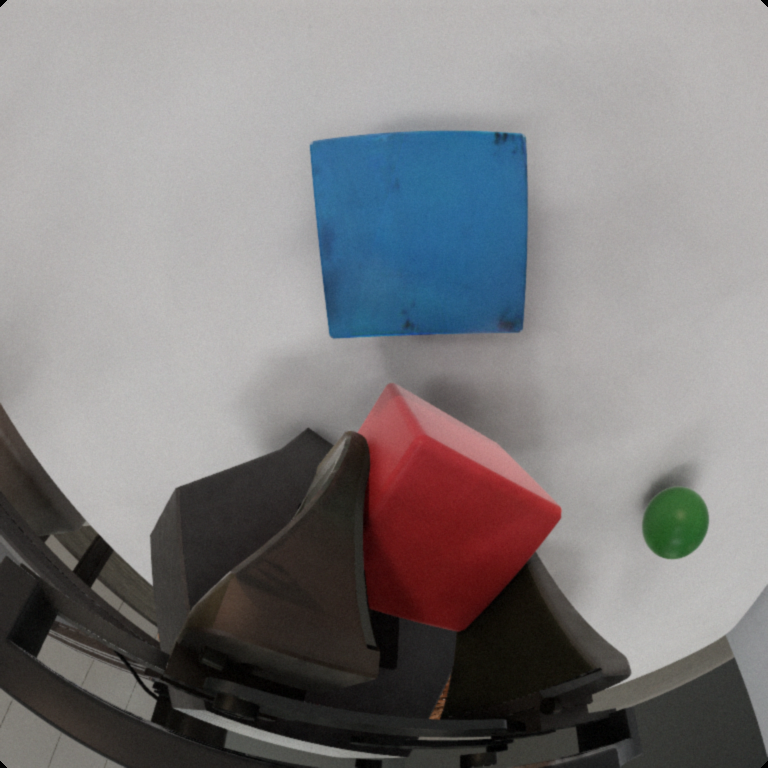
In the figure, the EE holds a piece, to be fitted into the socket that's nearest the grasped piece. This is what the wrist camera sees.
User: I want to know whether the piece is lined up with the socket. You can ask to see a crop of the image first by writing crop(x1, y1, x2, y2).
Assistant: crop(220, 398, 590, 768)
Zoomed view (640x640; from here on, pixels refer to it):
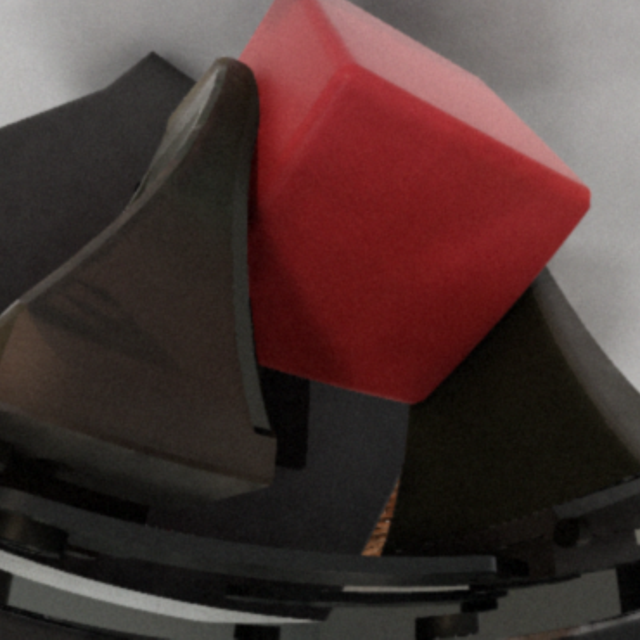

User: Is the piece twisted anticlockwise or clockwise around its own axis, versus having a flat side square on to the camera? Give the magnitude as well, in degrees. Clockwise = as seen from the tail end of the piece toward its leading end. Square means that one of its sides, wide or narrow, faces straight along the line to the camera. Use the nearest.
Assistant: anticlockwise, 30.2°

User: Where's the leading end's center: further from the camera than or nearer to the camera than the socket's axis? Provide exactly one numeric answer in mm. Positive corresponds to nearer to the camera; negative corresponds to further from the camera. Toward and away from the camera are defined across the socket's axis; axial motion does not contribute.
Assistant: -2.3

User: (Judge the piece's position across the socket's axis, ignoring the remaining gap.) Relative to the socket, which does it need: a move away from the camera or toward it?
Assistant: toward

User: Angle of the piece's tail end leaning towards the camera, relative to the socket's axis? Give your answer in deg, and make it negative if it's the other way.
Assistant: -8.0

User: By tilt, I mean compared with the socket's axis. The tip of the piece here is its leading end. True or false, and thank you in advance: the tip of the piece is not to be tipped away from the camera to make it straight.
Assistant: False

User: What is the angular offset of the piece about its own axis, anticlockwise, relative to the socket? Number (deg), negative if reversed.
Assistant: 0.5

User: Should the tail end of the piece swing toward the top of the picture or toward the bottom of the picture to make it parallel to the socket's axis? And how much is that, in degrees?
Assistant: down, 17.4°

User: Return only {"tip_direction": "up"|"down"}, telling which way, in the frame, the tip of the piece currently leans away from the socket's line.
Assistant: {"tip_direction": "down"}

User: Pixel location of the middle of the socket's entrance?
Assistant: [216, 326]

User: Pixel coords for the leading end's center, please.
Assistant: [282, 285]

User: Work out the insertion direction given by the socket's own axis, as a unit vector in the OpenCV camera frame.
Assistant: [-0.64, 0.65, 0.40]

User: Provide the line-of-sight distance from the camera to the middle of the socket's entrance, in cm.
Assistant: 13.7 cm
